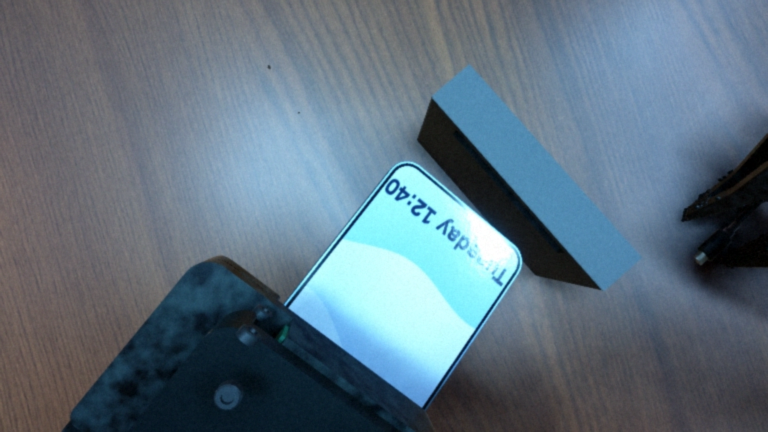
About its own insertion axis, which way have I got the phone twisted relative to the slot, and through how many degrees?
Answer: Clockwise, through 8 degrees.
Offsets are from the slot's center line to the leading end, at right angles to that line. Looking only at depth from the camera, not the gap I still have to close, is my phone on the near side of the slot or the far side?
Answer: It's on the near side.
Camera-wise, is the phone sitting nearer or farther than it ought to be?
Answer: nearer
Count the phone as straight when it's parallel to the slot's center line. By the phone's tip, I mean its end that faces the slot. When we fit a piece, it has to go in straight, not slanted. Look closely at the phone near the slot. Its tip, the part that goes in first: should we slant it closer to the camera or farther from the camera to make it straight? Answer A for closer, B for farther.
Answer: A
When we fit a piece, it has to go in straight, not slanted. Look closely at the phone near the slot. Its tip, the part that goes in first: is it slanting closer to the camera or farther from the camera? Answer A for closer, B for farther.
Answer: B
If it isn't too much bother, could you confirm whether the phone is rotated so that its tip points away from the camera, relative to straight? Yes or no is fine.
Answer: Yes
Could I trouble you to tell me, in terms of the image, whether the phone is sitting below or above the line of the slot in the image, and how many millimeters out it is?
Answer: Above, 7.7 mm
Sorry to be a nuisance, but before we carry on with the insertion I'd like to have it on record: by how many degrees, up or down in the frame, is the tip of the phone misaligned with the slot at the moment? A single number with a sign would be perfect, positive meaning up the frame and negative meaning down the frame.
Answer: +12°
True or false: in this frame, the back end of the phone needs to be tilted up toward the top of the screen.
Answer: True
